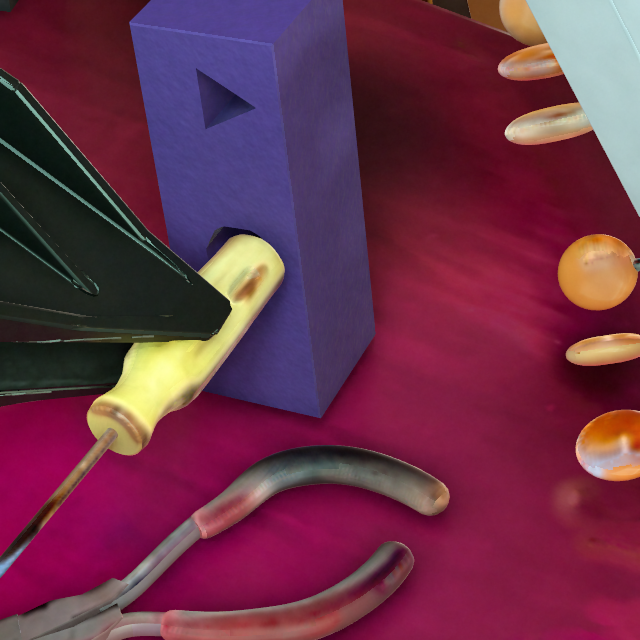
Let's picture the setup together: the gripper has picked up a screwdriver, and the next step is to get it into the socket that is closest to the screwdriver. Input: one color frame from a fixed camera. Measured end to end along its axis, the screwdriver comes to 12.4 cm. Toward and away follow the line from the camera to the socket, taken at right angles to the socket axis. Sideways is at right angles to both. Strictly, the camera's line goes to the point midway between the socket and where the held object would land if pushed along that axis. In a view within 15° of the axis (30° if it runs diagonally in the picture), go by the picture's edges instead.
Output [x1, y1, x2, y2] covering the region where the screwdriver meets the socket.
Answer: [20, 120, 360, 460]
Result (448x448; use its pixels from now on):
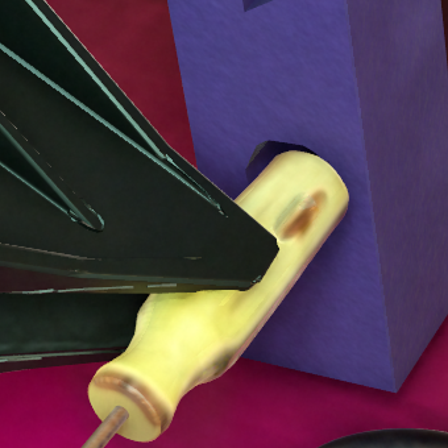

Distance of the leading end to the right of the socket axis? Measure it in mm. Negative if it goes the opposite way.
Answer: 2.8

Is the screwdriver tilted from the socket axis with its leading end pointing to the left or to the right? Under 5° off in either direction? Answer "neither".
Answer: neither

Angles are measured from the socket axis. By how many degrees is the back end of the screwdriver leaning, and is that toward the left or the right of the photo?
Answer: 2°, toward the left.

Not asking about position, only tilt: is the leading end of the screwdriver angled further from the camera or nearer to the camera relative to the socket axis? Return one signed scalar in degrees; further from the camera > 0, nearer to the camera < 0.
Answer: -5

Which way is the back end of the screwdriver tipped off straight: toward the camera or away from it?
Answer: The back end is tipped away from the camera.

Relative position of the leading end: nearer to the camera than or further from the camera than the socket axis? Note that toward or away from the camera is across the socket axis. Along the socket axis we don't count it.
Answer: Nearer

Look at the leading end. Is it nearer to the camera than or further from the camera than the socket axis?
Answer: Nearer

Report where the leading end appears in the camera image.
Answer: [312, 183]

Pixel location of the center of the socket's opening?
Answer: [293, 184]

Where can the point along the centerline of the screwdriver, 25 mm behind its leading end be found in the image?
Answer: [245, 264]

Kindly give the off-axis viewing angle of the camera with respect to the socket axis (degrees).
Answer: 46

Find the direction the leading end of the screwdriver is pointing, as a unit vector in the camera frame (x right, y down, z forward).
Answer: [0.48, -0.62, 0.62]

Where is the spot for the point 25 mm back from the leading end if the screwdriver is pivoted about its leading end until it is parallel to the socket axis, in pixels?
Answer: [253, 261]

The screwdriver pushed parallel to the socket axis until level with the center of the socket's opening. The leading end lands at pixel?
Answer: [316, 178]
